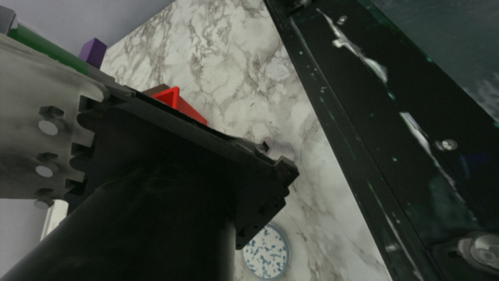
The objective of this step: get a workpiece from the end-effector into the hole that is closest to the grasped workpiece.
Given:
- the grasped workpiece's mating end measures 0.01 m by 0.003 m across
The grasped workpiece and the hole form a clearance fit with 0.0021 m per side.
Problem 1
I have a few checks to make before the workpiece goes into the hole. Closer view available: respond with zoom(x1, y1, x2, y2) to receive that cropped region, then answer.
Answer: zoom(210, 100, 310, 200)
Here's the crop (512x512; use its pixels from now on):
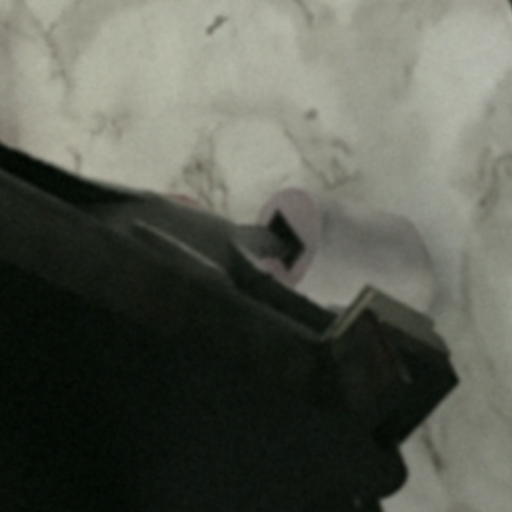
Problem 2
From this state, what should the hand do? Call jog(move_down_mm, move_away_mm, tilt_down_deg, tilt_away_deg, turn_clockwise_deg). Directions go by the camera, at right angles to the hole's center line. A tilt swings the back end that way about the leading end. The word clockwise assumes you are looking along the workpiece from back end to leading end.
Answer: jog(-0.8, -0.2, -7, 22, -1)
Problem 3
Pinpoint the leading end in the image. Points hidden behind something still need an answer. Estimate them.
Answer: (277, 241)
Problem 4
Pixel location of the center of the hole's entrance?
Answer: (283, 239)
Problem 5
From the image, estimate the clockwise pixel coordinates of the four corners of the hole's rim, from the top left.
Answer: (278, 211), (302, 245), (287, 268), (264, 233)
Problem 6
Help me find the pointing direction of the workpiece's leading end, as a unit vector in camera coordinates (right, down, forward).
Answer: [0.59, 0.03, 0.81]
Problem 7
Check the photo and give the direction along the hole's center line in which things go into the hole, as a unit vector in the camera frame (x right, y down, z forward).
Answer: [0.82, 0.20, 0.54]
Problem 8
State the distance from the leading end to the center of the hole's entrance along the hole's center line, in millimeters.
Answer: 1.5 mm
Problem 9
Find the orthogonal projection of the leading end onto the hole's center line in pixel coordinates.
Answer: (278, 238)
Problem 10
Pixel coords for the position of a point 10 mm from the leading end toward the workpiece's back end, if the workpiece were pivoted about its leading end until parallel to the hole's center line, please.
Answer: (246, 234)
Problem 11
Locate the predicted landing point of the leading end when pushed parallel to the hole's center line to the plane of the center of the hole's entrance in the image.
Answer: (281, 242)
